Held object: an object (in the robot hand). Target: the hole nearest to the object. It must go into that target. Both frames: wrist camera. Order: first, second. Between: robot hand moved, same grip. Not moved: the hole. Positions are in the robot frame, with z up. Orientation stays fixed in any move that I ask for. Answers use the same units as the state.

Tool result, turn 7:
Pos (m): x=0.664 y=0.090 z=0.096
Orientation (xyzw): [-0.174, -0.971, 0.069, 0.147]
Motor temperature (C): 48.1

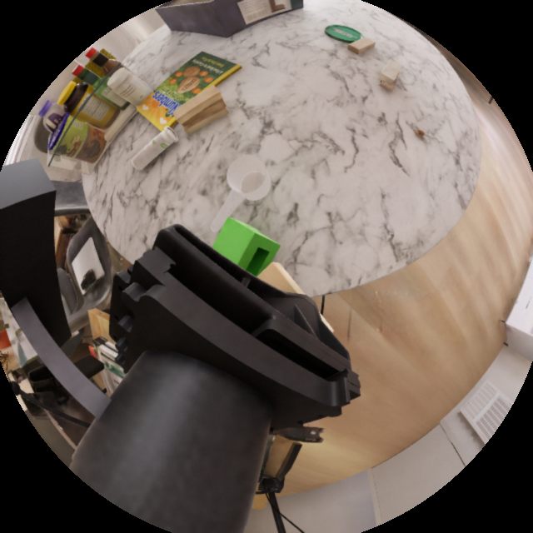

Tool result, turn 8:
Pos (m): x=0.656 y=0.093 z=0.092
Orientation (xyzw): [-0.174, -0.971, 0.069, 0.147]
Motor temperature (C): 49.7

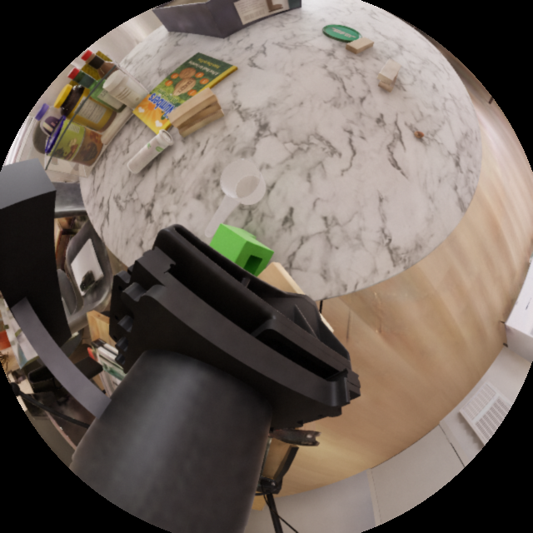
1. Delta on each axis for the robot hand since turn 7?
x=-0.008 y=0.003 z=-0.004
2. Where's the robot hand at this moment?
x=0.656 y=0.093 z=0.092
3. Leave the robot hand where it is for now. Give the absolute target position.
x=0.656 y=0.093 z=0.092
